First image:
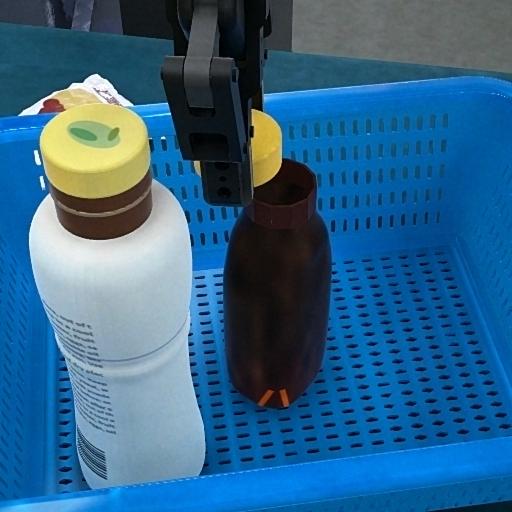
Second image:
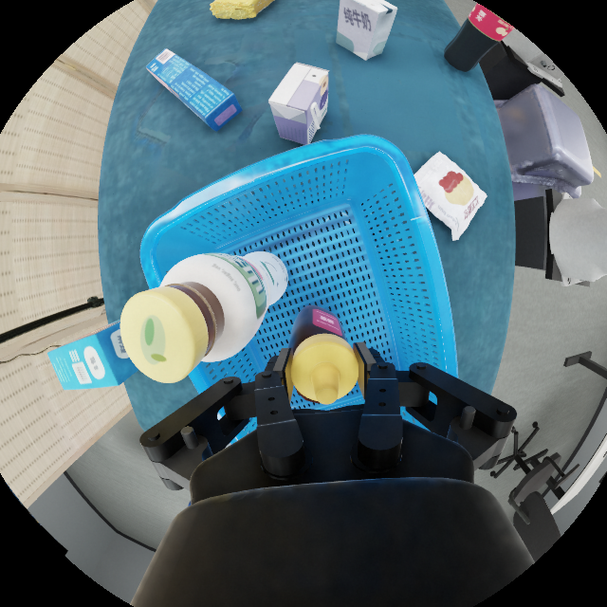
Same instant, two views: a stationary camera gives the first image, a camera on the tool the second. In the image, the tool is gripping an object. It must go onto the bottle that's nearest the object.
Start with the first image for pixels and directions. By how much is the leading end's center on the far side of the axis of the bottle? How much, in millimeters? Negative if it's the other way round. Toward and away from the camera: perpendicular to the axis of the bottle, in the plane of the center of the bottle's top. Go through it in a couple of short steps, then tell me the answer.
The first image: leading end at [237, 160], bottle at [279, 182]
The second image: leading end at [324, 362], bottle at [319, 383]
Let g be the gap along the axis, d the offset away from the first image's camera, and s the offset to the right in the first image
s ≈ -19.6 mm
In the first image it looks 9.6 mm out along the axis: 0.75 g + 0.66 d + 0.02 s = 9.6
In the second image it looks 3.8 mm across the axis (right is positive): 0.99 d + 0.15 s = 3.8
Solving: g = 7.3 mm, d = 6.8 mm
Answer: 6.8
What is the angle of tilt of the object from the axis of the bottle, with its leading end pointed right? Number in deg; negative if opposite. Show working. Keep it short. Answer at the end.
Leading end at [237, 160]
10 mm back along its center line: [237, 143]
If it were straight, that would be at [237, 143]
The difference has a component of 0.4 px left
At about 2.18 px/mm, that's 0.4 / 2.18 = 0.2 mm
Its back end leans asin(0.2 / 10) = 1° that way, so its leading end points right
Answer: 1
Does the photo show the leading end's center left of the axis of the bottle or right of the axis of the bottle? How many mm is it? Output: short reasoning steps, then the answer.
Leading end at [237, 160], bottle at [279, 182]
Gap along the axis ≈ 7.3 mm
Pushed straight on, it lands at [238, 172]
Its miss has a component of 41.7 px left
Scale that way ≈ 2.13 px/mm
Offset = 41.7 / 2.13 = 19.6 mm
Answer: Left, 19.6 mm
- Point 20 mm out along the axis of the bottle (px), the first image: [280, 149]
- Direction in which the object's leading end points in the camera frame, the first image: [0.02, 0.70, 0.72]
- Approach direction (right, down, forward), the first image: [0.00, 0.69, 0.72]
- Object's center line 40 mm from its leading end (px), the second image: [326, 396]
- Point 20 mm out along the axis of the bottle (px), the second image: [319, 399]
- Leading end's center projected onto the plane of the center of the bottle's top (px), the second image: [323, 358]
